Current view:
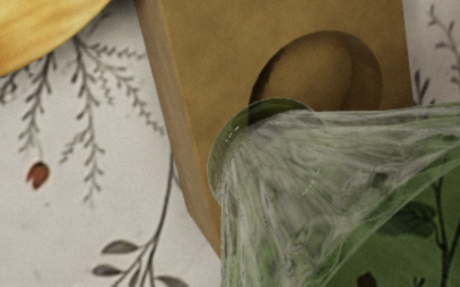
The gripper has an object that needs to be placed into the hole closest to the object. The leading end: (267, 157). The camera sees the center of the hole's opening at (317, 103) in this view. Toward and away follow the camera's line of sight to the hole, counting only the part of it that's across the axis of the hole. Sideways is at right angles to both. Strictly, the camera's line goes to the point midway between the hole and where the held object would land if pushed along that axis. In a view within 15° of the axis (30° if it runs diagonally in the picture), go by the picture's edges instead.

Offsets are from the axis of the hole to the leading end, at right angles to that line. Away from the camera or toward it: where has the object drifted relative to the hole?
Toward it
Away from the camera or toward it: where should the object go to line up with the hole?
Away from it
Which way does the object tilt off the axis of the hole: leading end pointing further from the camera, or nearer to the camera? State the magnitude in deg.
0°
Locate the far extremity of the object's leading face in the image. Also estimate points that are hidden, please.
(306, 190)
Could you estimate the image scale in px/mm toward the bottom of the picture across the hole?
4.2
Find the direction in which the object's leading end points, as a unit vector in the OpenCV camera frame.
[-0.33, -0.27, 0.91]
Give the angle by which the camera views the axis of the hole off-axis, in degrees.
38°
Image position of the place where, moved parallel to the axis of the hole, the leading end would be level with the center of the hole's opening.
(256, 147)
